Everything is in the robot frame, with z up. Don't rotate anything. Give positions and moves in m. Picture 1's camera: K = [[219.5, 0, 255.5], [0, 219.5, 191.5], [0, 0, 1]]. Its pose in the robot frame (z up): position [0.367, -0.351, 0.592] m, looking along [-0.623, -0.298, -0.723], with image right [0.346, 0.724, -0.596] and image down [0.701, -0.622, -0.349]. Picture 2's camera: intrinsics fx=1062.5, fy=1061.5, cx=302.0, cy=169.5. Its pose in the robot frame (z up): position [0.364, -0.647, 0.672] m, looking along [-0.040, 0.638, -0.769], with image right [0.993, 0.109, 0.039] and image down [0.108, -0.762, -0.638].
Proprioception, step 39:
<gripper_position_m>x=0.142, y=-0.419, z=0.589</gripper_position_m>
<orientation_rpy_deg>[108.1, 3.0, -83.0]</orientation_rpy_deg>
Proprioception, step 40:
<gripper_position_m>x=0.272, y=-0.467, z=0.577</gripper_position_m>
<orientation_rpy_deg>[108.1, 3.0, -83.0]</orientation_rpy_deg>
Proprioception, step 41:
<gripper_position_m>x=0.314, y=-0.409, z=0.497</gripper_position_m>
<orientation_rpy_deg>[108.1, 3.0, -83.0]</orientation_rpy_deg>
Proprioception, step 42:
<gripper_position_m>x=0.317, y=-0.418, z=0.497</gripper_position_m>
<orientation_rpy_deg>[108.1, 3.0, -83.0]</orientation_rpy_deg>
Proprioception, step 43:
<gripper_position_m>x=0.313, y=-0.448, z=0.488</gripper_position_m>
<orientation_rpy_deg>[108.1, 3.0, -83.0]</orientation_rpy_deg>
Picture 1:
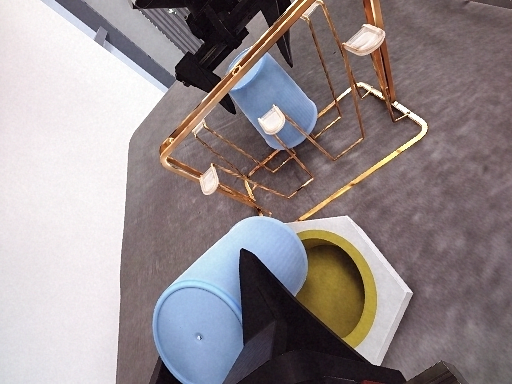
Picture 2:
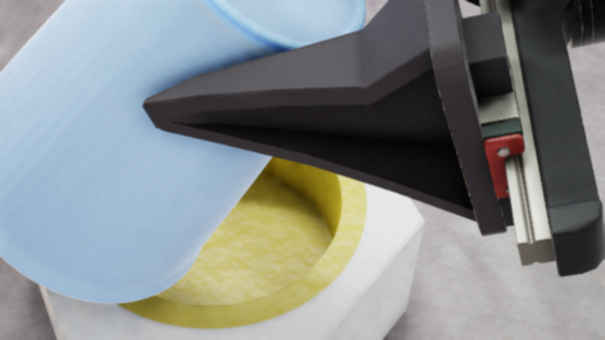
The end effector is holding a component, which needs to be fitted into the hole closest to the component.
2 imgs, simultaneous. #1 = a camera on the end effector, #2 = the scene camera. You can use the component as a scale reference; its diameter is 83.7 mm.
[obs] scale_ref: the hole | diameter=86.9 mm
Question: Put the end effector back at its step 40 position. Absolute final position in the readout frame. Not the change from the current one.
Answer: x=0.272, y=-0.467, z=0.577
